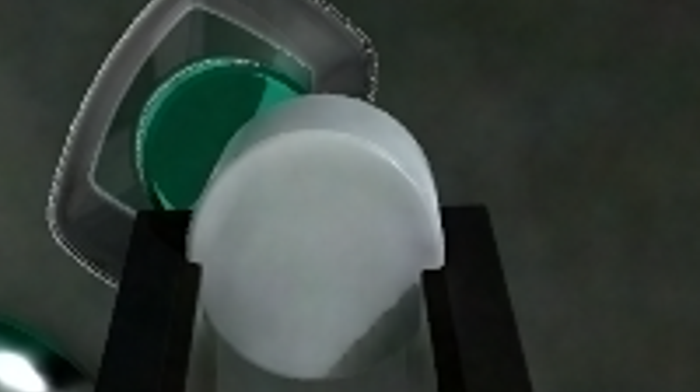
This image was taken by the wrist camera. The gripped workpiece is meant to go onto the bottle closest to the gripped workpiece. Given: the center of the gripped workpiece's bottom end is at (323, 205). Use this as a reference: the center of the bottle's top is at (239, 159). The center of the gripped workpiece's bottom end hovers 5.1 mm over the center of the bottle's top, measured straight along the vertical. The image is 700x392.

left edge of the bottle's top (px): (141, 161)
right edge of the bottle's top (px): (334, 157)
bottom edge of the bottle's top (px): (239, 256)
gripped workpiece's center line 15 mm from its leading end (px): (316, 248)
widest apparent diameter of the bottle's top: 195 px
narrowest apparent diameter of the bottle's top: 187 px
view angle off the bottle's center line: 7.5°
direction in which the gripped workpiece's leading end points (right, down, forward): [-0.01, -0.11, 0.99]
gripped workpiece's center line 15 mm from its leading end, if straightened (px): (349, 226)
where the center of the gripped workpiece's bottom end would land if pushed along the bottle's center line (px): (315, 199)
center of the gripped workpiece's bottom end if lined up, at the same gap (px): (244, 163)

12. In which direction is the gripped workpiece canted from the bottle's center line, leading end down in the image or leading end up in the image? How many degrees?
up, 7.7°

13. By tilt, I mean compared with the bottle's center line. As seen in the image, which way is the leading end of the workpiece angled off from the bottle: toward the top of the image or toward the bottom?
top

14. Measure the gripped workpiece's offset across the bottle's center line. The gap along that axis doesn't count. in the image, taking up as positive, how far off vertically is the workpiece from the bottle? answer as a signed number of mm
-4 mm

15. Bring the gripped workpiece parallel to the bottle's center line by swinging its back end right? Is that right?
yes

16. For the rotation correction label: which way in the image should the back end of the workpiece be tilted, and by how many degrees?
Right, 11.5°
